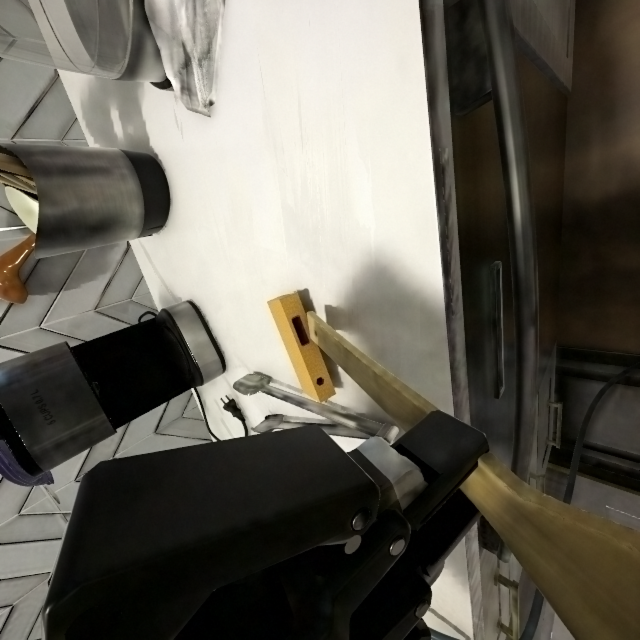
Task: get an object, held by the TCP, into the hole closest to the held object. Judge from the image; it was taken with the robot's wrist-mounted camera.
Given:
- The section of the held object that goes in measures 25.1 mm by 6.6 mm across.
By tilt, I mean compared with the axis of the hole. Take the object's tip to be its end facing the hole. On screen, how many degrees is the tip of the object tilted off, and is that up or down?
14.2°, up
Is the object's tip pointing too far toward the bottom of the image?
No
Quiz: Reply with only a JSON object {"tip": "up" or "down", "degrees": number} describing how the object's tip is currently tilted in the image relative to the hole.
{"tip": "up", "degrees": 14.2}
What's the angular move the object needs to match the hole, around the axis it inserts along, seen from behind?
9.5 degrees counterclockwise
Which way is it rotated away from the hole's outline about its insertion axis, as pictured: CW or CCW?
CW
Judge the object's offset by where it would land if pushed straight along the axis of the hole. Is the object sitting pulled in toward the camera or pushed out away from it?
Pushed out away from the camera, 5.0 mm.
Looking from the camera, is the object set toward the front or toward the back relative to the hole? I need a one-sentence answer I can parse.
It is set toward the back.
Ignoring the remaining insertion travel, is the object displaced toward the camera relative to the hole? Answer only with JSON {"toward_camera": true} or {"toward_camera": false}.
{"toward_camera": false}
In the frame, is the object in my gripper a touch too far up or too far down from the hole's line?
up
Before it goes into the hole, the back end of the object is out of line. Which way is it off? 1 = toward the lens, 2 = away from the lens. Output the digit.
1
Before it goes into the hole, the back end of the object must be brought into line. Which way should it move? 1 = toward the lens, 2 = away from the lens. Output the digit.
2
